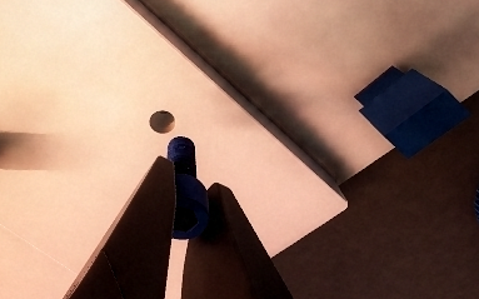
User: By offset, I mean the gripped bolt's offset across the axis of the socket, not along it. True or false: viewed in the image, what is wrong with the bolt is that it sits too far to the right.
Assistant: True
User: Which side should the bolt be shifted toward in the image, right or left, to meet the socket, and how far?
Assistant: Left, 6.2 mm
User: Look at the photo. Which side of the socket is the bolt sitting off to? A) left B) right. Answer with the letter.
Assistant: B
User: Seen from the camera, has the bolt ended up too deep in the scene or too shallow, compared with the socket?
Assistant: Too shallow
